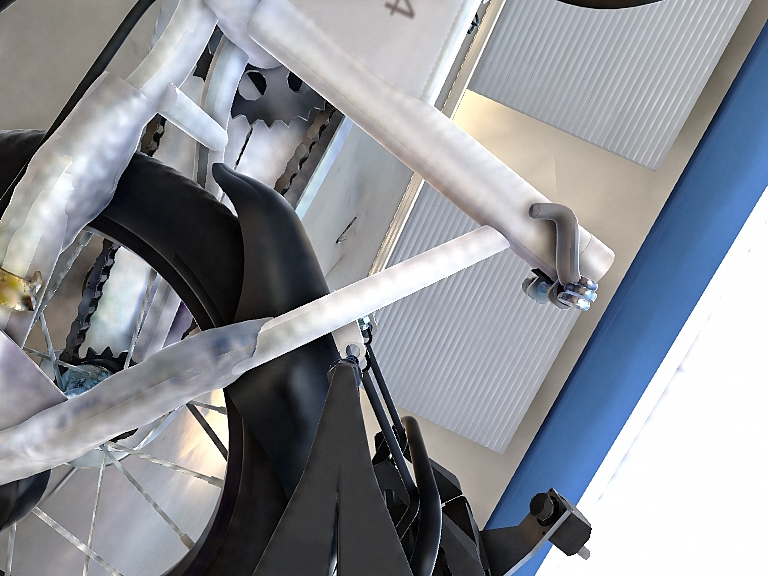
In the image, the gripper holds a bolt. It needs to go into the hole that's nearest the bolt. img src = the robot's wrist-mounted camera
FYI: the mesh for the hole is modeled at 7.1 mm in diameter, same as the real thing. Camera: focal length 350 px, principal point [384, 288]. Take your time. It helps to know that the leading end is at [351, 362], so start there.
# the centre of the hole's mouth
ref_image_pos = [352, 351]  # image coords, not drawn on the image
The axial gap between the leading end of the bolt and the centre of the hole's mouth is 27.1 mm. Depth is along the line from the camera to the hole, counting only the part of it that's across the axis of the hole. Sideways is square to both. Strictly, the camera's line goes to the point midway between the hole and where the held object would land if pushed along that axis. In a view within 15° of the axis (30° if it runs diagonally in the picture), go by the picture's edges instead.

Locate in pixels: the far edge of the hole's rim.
[349, 358]

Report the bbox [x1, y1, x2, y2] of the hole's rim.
[344, 344, 360, 359]

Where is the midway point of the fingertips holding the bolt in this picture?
[344, 371]

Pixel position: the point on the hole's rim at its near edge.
[355, 344]

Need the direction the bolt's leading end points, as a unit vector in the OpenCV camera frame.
[0.04, -0.05, 1.00]

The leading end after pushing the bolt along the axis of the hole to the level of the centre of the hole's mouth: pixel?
[359, 346]

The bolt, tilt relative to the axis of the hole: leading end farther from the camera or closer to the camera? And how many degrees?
Hard to tell from this view: probably between 6 deg closer and 25 deg farther. A closer look or another angle would help.

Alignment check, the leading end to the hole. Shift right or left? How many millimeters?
2 mm left

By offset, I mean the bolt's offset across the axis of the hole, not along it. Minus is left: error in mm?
2 mm

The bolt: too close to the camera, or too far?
Too close

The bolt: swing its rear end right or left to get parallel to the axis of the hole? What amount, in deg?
Unclear from this view: probably between 8 deg left and 23 deg right. A closer look or another angle would help.
